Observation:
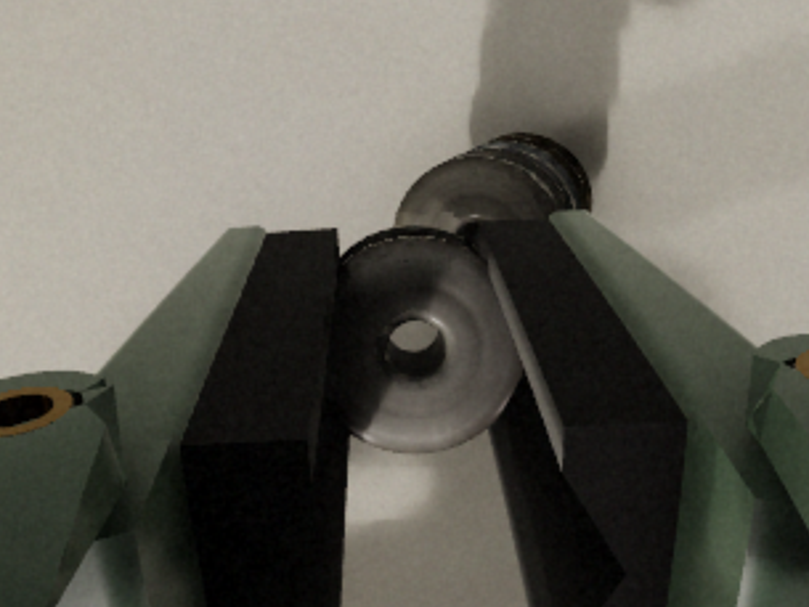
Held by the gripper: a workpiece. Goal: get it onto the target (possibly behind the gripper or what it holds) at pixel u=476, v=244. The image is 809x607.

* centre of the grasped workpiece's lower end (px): [412, 325]
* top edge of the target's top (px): [478, 156]
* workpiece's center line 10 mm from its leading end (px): [415, 345]
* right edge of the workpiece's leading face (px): [512, 328]
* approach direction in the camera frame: [0.30, -0.36, 0.88]
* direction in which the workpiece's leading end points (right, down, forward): [0.03, -0.31, 0.95]
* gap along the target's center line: 1.8 cm
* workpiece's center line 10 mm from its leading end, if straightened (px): [388, 351]
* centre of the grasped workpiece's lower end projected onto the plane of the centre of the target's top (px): [448, 286]
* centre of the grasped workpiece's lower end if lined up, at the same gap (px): [444, 276]
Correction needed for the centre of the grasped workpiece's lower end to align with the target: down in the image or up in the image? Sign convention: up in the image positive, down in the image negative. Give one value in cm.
0.6
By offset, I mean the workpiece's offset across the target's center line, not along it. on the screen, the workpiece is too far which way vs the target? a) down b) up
a
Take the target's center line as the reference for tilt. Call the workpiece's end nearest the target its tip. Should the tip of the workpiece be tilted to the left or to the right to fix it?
The tip should be tilted to the right.
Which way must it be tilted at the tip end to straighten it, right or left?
right
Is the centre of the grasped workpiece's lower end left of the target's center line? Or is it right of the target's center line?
left
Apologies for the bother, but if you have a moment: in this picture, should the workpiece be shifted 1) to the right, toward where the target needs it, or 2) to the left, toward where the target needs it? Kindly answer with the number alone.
1
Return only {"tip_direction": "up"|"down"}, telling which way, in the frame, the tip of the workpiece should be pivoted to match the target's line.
{"tip_direction": "up"}
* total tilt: 16 deg
